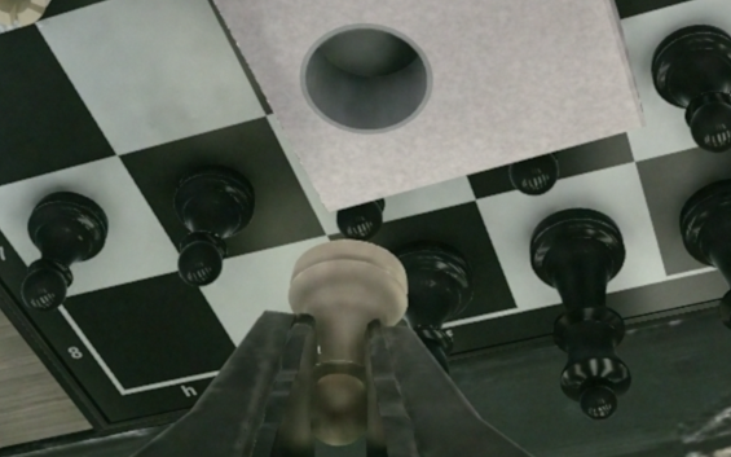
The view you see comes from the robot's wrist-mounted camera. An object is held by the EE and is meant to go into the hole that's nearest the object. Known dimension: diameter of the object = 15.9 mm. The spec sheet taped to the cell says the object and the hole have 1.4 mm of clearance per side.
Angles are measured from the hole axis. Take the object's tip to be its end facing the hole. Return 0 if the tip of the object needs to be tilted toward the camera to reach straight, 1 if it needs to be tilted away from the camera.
1
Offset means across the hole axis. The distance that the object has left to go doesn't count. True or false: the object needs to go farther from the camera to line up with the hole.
False
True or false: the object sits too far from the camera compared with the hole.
True
